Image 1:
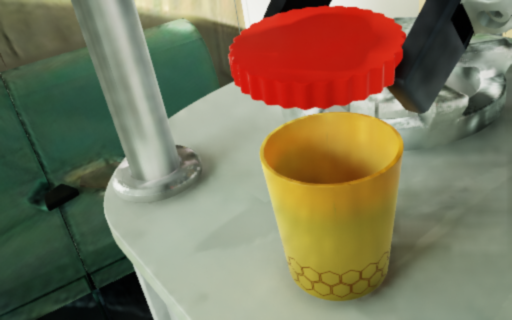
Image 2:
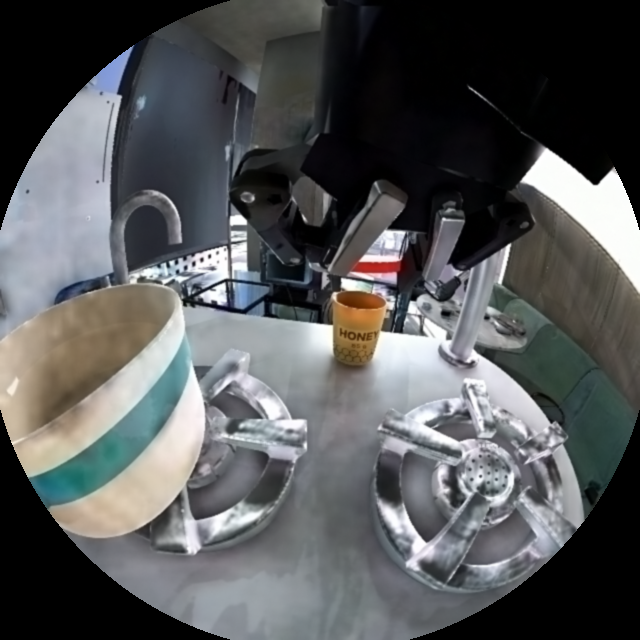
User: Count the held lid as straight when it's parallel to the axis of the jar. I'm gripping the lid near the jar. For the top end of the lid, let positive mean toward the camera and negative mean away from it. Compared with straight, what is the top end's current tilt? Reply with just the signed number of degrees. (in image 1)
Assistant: 6
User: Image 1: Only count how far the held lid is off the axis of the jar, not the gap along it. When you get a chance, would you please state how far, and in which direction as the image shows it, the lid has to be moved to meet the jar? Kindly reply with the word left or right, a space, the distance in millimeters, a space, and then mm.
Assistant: right 2.1 mm
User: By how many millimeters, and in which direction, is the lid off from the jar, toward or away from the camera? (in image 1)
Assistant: 2.6 mm away from the camera
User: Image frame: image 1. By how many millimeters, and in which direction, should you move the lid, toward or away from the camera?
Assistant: 2.6 mm toward the camera
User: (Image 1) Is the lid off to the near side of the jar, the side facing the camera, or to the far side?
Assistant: far
